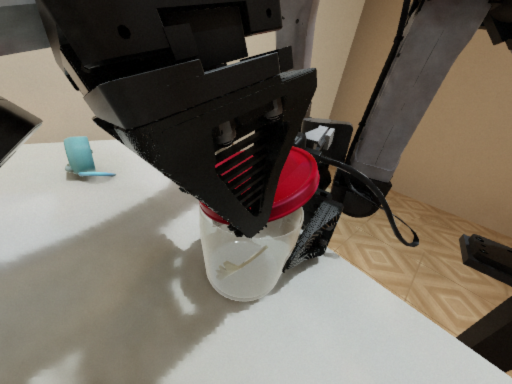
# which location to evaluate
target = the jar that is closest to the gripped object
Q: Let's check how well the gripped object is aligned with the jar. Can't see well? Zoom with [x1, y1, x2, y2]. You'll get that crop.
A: [150, 110, 330, 290]
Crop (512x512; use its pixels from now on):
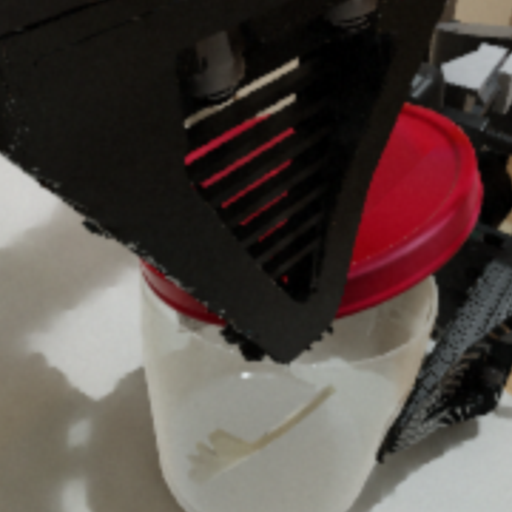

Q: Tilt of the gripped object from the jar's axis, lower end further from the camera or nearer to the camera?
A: further

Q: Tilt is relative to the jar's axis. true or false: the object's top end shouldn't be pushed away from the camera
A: false

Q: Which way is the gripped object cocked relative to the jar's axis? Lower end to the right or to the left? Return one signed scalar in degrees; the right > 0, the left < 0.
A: 20

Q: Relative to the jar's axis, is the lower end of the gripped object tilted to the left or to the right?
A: right

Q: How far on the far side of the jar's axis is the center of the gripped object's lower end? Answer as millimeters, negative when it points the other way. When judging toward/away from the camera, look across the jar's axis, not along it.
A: -0.2
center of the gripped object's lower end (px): [303, 203]
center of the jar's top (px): [293, 263]
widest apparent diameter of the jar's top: 299 px
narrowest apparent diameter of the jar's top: 165 px
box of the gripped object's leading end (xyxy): [141, 123, 480, 331]
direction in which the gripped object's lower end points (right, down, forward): [0.22, 0.78, 0.58]
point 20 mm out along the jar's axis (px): [302, 206]
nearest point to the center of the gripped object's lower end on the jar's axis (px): [302, 203]
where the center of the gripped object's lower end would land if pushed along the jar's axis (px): [294, 263]
